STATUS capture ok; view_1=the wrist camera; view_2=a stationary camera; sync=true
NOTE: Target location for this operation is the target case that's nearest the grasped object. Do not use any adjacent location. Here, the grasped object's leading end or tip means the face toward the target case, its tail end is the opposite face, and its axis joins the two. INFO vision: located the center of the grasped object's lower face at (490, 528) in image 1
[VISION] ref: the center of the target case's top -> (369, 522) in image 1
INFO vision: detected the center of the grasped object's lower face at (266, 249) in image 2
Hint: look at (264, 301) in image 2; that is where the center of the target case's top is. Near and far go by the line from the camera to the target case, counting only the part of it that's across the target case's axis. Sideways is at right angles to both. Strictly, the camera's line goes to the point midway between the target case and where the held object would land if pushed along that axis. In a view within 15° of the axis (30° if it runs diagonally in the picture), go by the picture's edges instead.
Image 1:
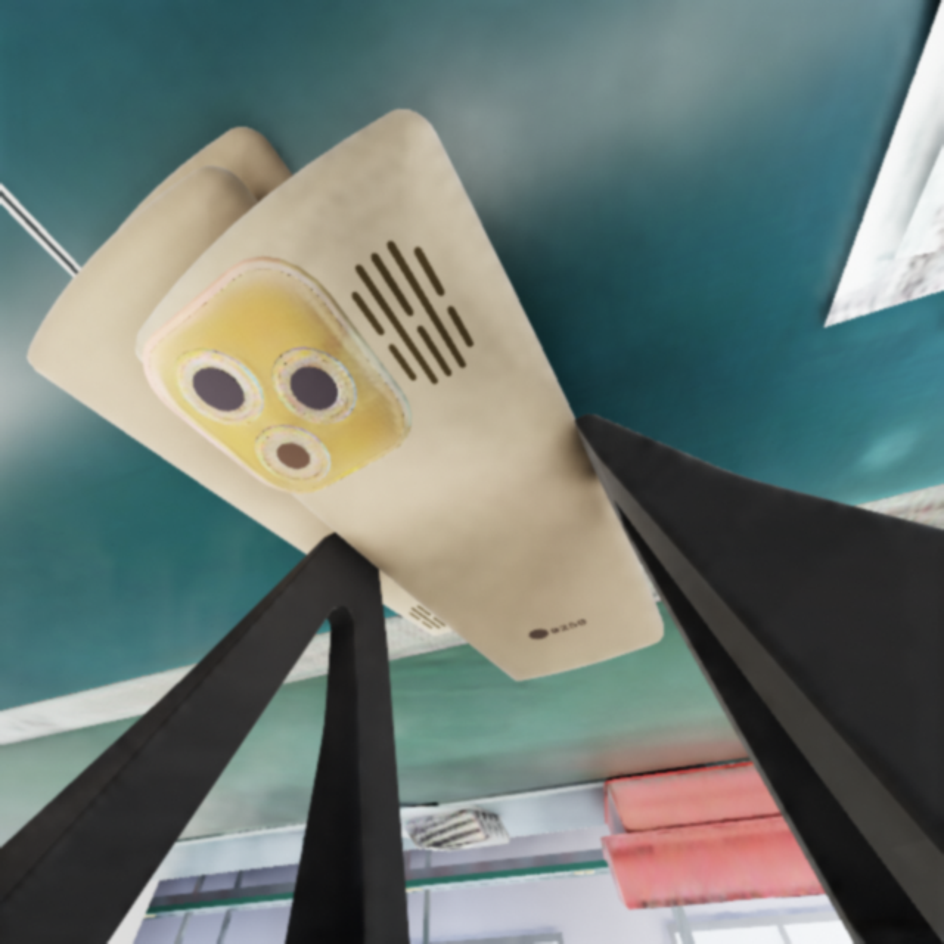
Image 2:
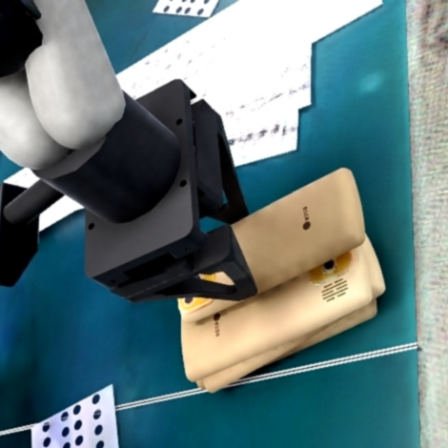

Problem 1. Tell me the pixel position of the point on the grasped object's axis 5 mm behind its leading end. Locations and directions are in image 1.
(492, 544)
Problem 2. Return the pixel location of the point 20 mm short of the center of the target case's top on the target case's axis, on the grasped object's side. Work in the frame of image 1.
(353, 591)
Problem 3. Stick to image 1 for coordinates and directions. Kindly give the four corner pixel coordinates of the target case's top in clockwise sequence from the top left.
(181, 189), (551, 600), (437, 641), (18, 371)
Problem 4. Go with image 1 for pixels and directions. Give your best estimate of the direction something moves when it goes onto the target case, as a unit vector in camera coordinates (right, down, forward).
[-0.06, -0.62, 0.78]
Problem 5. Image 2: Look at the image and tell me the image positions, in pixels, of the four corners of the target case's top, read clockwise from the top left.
(179, 308), (346, 225), (362, 292), (184, 374)
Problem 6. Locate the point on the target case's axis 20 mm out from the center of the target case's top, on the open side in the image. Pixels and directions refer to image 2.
(244, 289)
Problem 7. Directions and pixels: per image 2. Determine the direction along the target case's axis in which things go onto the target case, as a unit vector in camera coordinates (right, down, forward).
[0.48, 0.39, 0.79]
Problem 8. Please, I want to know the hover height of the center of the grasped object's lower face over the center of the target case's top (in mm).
8.0 mm
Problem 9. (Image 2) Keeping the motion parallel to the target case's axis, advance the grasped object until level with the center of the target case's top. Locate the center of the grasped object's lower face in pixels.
(274, 254)
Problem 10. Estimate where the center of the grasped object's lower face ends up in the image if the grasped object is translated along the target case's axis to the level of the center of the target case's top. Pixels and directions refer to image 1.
(487, 505)
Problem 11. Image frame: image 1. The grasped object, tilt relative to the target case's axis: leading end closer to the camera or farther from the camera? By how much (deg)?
farther, 1 degree
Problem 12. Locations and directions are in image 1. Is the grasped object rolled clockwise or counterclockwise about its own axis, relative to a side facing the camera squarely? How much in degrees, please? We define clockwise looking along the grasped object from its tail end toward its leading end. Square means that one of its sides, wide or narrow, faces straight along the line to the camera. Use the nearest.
counterclockwise, 24 degrees
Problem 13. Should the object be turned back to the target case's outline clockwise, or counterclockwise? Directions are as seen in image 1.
counterclockwise
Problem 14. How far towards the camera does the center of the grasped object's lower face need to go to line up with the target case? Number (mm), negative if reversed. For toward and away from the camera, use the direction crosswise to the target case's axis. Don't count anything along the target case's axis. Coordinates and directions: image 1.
-8.3
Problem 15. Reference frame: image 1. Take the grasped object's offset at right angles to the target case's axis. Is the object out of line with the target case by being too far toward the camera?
Yes
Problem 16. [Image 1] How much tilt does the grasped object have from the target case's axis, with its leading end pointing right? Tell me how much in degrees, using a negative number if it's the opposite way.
1
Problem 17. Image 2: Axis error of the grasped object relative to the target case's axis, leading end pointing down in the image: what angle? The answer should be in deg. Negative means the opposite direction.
-1
